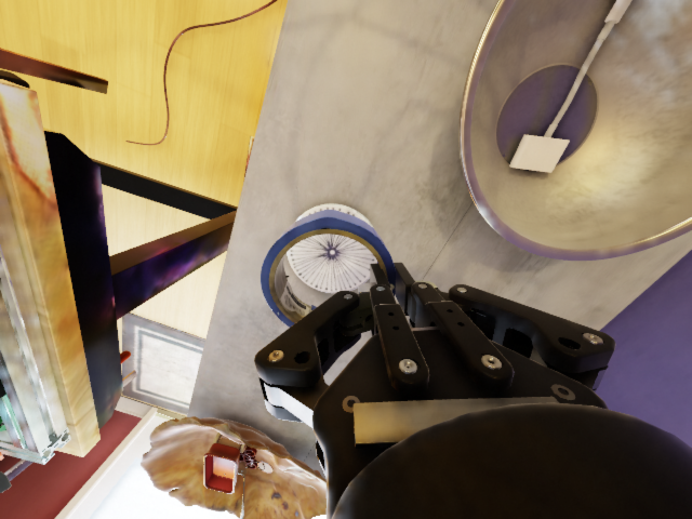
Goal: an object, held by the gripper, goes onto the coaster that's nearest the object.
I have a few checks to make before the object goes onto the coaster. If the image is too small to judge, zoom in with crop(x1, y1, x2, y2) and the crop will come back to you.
crop(250, 180, 460, 390)
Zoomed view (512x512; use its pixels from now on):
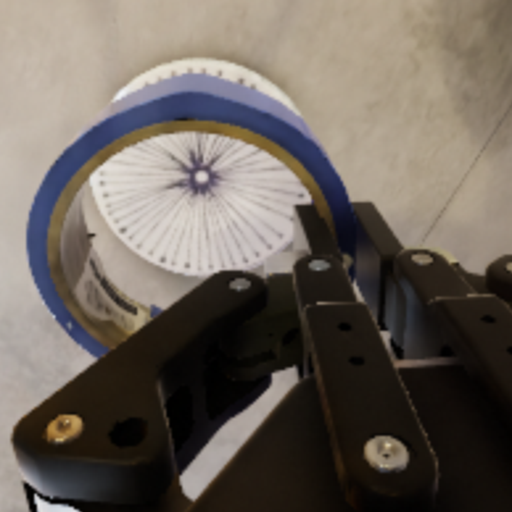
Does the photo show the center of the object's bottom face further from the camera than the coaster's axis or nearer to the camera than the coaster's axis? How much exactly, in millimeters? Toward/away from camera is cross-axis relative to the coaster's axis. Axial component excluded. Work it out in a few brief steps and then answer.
Leading end at (197,218), coaster at (201,178)
Gap along the axis ≈ 68.8 mm
Pushed straight on, it lands at (218,154)
Its miss has a component of 28.3 px nearer to the camera
Scale that way ≈ 2.09 px/mm
Offset = 28.3 / 2.09 = 13.5 mm
=> nearer, 13.5 mm
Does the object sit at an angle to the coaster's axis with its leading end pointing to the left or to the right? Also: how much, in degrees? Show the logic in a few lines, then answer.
Leading end at (197,218)
20 mm back along its center line: (195,248)
If it were straight, that would be at (188,246)
The difference has a component of 6.7 px to the right
At about 3.4 px/mm, that's 6.7 / 3.4 = 2.0 mm
Its rear end leans asin(2.0 / 20) = 6° that way, so its leading end points to the left
=> left, 6 deg
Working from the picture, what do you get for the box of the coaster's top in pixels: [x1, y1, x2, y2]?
[88, 62, 316, 277]
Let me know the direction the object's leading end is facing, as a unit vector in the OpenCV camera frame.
[-0.03, -0.39, 0.92]
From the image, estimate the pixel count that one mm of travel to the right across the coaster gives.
2.2
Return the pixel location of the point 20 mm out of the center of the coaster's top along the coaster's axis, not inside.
(195,194)
